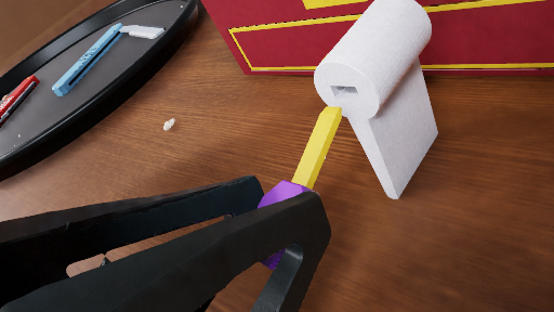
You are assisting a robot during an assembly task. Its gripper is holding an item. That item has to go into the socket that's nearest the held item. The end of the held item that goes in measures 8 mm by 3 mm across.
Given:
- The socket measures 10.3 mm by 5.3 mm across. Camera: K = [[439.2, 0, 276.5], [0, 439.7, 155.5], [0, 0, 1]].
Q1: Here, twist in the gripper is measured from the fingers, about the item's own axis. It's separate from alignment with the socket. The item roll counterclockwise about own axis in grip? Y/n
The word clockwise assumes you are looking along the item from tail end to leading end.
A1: Yes

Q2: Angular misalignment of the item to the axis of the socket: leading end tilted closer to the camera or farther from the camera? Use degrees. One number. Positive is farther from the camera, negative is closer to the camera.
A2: -17

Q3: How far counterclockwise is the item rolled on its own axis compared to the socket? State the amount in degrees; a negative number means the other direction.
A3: 12

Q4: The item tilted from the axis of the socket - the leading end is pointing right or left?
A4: Left
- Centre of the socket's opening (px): (345, 92)
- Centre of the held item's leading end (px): (334, 107)
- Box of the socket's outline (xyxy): [329, 85, 360, 99]
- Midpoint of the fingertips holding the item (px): (286, 202)
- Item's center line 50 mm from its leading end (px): (272, 254)
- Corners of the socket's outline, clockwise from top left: (329, 85), (355, 86), (360, 99), (335, 98)
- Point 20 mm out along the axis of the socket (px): (311, 134)
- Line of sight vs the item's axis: 74 deg
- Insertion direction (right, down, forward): [0.57, -0.70, 0.42]
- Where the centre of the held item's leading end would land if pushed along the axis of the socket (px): (345, 93)
